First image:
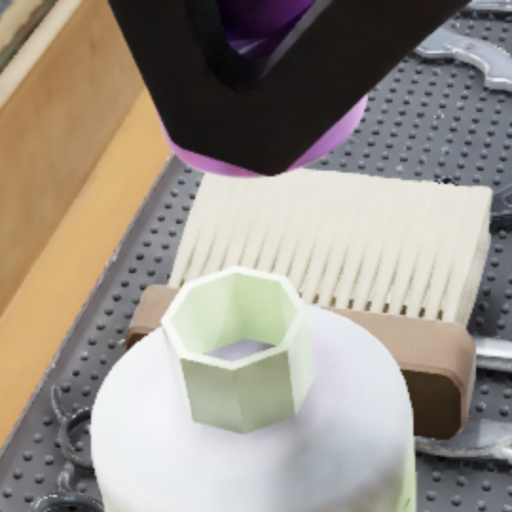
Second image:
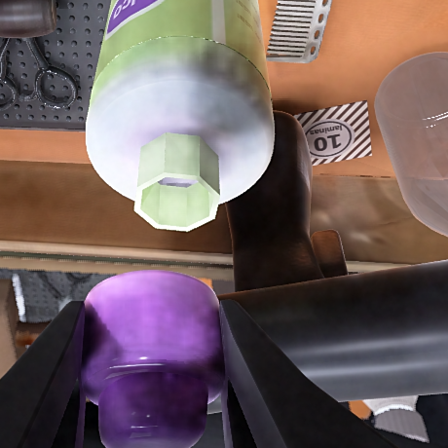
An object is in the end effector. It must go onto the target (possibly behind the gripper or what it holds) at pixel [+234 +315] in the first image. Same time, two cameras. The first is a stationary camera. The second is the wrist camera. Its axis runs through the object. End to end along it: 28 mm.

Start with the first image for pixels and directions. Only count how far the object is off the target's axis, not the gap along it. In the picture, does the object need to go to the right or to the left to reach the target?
It needs to go to the left.

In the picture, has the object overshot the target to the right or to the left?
It has overshot to the right.

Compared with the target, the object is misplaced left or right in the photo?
Right

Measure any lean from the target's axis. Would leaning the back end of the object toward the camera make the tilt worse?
Yes

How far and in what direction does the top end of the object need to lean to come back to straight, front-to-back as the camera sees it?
3° away from the camera

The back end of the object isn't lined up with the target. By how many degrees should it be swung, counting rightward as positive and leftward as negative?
+6°

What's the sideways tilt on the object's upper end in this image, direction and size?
Left, 6°

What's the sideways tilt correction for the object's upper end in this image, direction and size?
Right, 6°

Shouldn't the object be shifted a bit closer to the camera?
Yes
